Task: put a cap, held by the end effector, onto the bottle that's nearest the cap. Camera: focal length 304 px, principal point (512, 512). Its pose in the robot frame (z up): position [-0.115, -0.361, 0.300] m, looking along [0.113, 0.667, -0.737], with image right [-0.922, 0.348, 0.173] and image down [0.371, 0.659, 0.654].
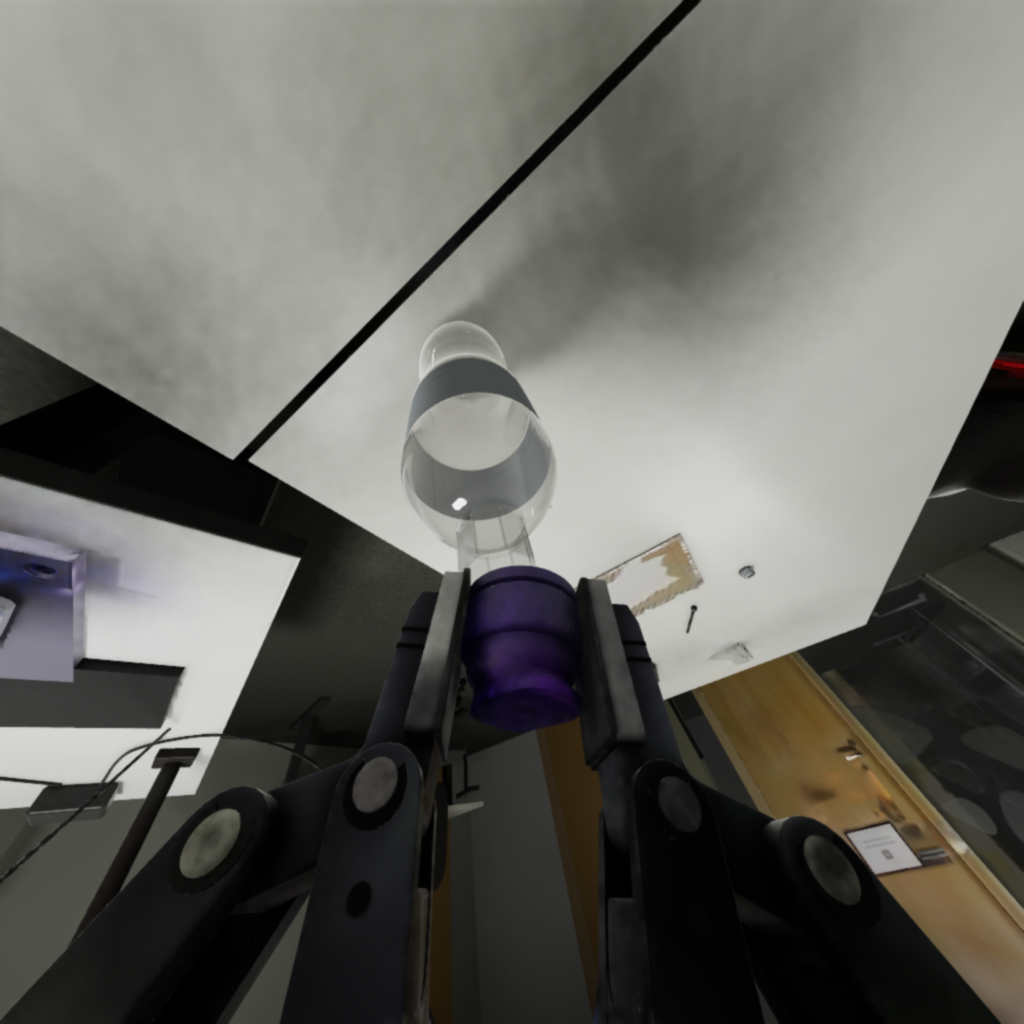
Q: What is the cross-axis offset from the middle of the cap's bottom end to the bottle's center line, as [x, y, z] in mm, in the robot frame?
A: [5.9, 3.3, 0.0]
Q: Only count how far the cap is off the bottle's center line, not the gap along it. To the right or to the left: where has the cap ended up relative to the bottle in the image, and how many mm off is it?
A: To the right, 4.8 mm
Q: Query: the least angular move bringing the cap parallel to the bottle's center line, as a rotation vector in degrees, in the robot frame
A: [-8, -9, 0]
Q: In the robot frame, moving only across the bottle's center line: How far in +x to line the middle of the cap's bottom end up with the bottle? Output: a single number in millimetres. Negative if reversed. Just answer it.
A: 5.9
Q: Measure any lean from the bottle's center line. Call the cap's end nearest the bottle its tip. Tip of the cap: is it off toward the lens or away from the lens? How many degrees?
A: Away from the lens, 6°
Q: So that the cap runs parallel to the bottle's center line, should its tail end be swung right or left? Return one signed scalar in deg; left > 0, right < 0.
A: -11
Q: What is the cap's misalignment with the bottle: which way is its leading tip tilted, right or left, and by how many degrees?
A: Right, 11 degrees
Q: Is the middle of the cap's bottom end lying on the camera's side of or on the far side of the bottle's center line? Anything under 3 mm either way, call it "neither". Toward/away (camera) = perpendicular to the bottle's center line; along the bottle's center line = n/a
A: Camera's side
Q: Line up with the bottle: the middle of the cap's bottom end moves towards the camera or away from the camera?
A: Away
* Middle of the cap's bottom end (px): (521, 602)
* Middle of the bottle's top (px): (499, 574)
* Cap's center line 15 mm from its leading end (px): (521, 653)
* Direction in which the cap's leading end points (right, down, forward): [0.03, -0.61, 0.80]
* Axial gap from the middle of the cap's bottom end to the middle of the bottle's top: 15.1 mm
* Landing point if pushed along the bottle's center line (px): (512, 562)
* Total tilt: 12 degrees
